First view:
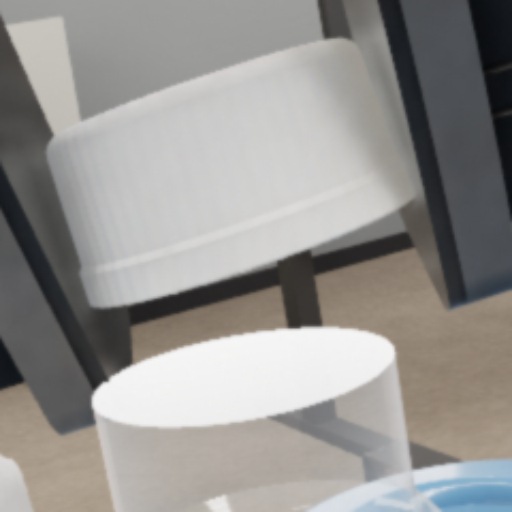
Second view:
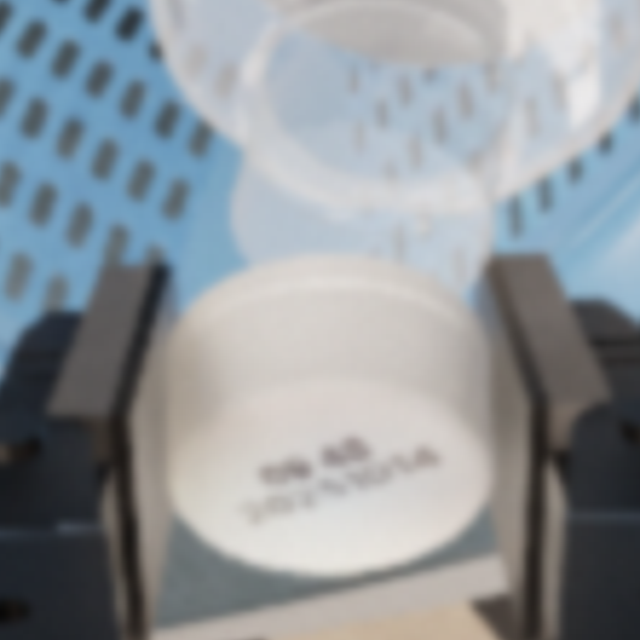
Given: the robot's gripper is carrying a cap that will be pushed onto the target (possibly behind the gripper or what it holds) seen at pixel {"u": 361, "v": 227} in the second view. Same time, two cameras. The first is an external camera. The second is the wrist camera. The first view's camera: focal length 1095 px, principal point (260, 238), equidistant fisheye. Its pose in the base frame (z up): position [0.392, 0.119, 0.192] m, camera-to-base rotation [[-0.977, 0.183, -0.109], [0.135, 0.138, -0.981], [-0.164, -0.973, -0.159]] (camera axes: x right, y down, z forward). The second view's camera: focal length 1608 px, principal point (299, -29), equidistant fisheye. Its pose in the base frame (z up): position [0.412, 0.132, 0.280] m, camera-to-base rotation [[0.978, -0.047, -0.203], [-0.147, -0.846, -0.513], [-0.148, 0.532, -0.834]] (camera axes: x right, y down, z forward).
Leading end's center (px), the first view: (252, 247)
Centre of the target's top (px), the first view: (242, 372)
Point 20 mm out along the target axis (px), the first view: (199, 127)
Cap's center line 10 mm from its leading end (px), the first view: (215, 141)
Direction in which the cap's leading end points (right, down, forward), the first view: [0.32, 0.94, 0.10]
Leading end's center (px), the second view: (326, 364)
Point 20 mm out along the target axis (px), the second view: (332, 382)
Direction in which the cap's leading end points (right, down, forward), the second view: [-0.02, -0.58, 0.81]
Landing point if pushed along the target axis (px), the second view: (338, 304)
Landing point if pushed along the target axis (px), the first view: (267, 336)
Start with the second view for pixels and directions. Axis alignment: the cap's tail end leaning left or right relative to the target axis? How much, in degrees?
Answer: 10° right
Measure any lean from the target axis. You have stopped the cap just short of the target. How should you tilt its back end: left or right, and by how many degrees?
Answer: Left, 10°
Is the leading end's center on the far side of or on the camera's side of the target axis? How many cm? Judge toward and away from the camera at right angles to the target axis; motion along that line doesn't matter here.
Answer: 1.06 cm to the far side
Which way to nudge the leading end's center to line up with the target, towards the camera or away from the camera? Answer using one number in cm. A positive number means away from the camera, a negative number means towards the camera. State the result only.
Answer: -1.06
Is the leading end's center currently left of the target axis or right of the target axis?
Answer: Left
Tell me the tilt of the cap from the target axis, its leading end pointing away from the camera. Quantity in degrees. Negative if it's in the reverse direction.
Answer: -2
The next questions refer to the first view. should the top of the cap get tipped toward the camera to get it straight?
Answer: yes
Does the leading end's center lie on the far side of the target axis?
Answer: Yes
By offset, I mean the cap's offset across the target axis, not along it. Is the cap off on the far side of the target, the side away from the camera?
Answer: Yes
